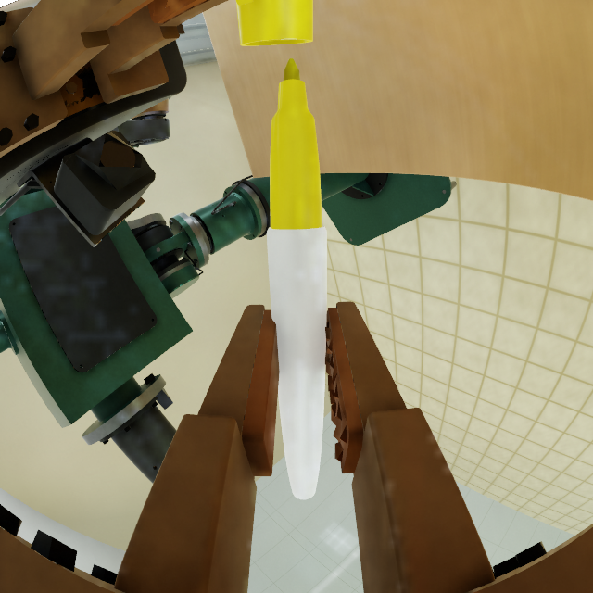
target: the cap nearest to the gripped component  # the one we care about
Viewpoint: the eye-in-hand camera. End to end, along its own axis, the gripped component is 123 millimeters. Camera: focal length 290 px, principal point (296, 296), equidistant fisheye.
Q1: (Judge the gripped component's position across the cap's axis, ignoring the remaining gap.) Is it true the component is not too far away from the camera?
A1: No

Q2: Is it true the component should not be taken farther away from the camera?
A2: Yes

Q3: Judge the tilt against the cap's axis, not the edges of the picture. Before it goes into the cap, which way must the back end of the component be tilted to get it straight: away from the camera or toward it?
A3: The back end must be tilted 26° away from the camera.

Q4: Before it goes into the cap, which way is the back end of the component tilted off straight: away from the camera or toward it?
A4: The back end is tilted 26° toward the camera.

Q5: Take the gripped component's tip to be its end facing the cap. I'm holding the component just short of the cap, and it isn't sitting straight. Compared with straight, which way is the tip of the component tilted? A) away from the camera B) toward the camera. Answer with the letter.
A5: A

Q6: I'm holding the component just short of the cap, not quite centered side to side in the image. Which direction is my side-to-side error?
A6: Rightward.

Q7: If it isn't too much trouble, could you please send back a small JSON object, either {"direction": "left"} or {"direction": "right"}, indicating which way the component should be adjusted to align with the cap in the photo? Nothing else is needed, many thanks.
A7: {"direction": "left"}
